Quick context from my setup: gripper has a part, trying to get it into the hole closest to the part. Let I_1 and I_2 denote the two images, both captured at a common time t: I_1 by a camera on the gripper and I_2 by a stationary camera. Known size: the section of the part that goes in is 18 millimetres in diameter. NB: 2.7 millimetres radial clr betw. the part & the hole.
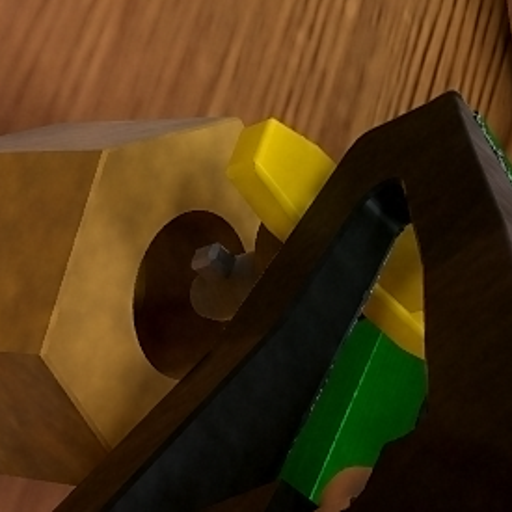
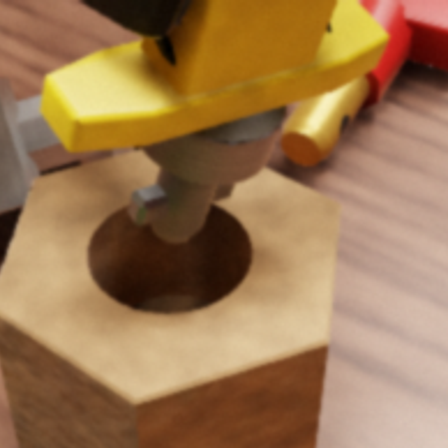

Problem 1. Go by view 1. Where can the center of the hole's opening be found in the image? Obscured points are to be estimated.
(194, 293)
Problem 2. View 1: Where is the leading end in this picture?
(203, 296)
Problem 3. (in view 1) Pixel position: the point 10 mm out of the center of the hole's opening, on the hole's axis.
(247, 296)
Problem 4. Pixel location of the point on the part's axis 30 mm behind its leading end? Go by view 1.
(368, 246)
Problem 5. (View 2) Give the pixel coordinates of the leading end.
(171, 228)
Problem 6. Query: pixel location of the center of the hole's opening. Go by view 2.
(169, 252)
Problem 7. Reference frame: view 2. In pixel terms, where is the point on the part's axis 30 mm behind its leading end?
(225, 62)
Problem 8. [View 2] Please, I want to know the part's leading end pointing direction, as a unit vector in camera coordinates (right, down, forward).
[-0.18, 0.58, 0.79]
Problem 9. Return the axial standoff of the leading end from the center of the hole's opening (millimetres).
3 mm
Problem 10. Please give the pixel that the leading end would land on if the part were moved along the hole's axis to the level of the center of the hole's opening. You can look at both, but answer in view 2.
(172, 244)
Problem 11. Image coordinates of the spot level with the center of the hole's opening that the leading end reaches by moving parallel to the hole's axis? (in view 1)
(186, 295)
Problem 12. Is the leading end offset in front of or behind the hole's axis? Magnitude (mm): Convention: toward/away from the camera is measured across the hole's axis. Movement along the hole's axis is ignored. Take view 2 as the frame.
behind, 1 mm
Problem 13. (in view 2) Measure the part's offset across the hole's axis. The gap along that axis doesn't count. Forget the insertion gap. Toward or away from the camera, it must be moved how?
Toward the camera
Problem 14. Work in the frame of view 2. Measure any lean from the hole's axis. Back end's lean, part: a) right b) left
a
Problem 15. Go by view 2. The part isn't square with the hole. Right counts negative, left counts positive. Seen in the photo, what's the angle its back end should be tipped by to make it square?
14°
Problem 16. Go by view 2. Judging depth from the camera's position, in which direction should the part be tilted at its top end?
Away from the camera's position
